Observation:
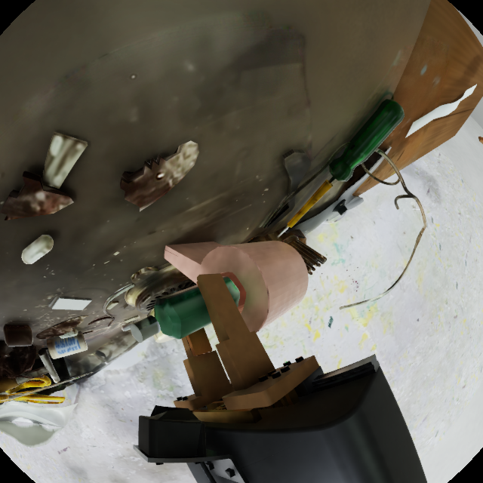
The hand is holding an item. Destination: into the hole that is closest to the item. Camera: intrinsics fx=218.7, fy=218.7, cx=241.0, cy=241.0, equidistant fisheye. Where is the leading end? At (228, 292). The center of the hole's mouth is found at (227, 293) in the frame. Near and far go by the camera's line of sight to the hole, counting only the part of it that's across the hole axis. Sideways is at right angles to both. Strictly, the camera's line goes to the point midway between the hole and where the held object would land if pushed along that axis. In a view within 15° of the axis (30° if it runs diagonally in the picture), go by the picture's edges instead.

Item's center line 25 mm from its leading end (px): (199, 305)
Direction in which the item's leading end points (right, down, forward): [0.60, -0.13, 0.79]
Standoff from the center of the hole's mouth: 1.6 mm
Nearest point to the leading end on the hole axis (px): (226, 294)
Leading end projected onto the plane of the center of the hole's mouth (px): (230, 291)
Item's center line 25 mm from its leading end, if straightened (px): (198, 302)

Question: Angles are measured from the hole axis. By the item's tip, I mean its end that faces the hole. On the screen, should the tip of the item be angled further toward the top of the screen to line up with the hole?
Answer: No
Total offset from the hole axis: 2.7 mm
